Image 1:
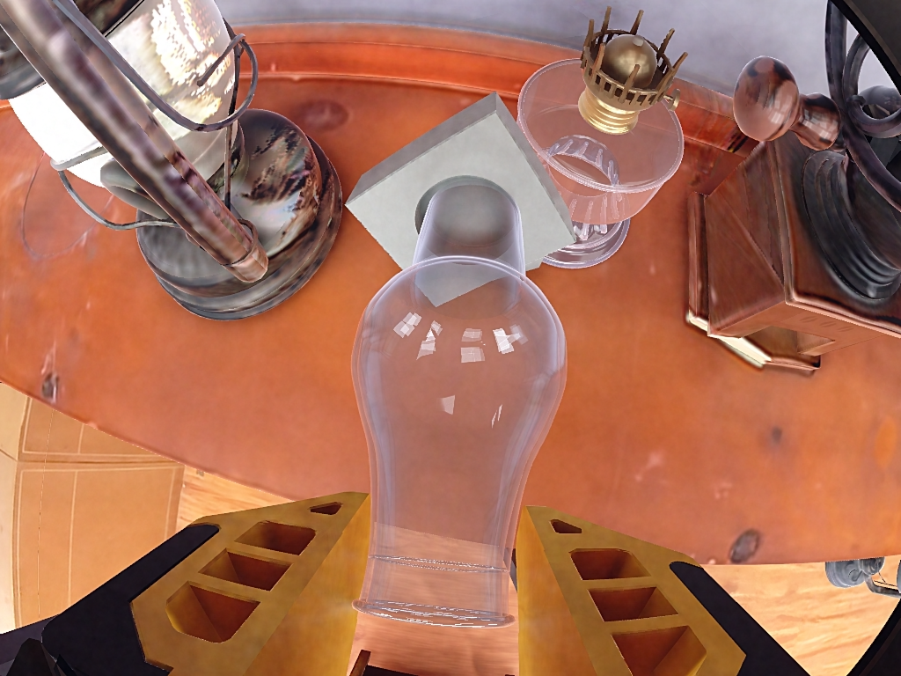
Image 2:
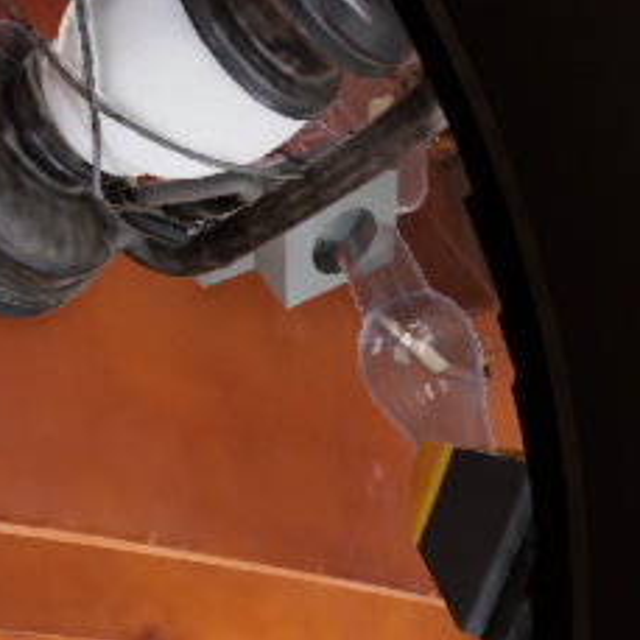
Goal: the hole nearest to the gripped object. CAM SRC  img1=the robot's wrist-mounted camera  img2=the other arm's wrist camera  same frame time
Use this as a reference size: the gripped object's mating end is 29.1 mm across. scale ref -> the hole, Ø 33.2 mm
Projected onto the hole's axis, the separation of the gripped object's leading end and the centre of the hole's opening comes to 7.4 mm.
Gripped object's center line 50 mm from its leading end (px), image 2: (421, 361)
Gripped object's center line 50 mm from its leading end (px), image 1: (459, 366)
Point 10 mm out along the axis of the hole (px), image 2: (359, 259)
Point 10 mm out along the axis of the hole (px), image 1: (465, 239)
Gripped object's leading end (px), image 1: (473, 216)
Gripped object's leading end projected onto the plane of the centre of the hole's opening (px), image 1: (474, 204)
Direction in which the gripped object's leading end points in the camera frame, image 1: [0.09, -0.85, 0.52]

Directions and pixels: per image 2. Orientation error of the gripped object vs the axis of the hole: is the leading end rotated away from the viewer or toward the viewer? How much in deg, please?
Toward, 6 degrees
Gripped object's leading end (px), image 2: (366, 242)

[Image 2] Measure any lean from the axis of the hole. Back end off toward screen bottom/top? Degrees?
Toward screen bottom, 13°
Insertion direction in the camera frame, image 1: [0.08, -0.70, 0.71]
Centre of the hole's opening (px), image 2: (344, 241)
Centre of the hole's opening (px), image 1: (466, 222)
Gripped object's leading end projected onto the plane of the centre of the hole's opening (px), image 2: (355, 229)
